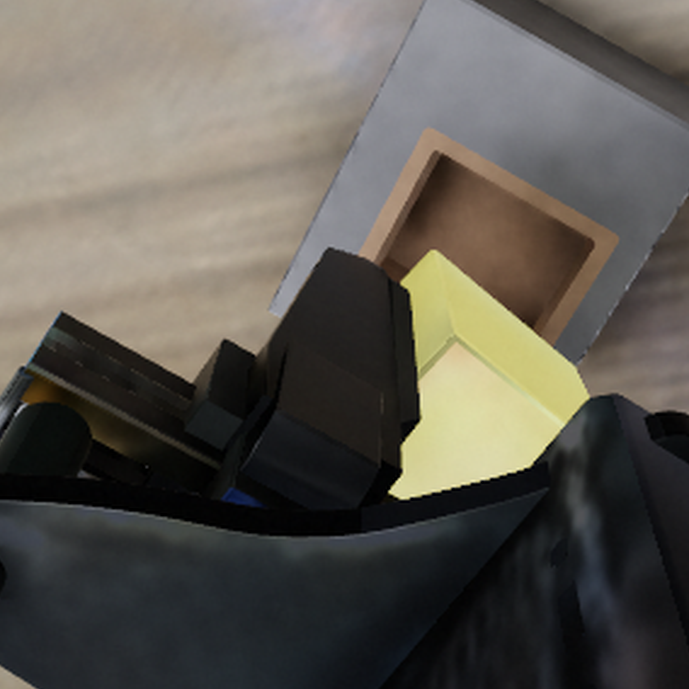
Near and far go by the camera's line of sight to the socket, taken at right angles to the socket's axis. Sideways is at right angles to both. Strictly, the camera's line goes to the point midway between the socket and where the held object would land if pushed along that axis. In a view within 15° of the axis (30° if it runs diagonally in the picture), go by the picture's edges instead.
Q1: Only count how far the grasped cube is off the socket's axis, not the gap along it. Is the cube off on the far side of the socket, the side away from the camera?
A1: Yes

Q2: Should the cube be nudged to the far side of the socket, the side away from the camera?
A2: No

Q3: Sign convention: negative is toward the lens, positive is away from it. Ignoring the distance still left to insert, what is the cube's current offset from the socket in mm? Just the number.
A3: 5.1

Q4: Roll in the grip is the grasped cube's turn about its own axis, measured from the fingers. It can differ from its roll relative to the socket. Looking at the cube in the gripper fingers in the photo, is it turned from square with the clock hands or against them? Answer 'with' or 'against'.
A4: with

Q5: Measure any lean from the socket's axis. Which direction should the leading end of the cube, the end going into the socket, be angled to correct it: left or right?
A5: right

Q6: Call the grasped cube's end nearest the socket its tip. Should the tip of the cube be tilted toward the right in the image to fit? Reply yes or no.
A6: yes

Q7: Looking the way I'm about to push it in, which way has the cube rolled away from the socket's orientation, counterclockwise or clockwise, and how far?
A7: Clockwise, 15°.

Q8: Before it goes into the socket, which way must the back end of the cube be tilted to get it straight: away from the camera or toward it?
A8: The back end must be tilted 11° away from the camera.

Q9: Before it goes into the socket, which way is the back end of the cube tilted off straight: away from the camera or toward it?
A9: The back end is tilted 11° toward the camera.

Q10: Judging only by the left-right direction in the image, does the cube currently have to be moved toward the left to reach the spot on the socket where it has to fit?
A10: Yes

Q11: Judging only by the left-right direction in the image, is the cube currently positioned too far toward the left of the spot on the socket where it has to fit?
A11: No

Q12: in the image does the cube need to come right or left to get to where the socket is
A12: left
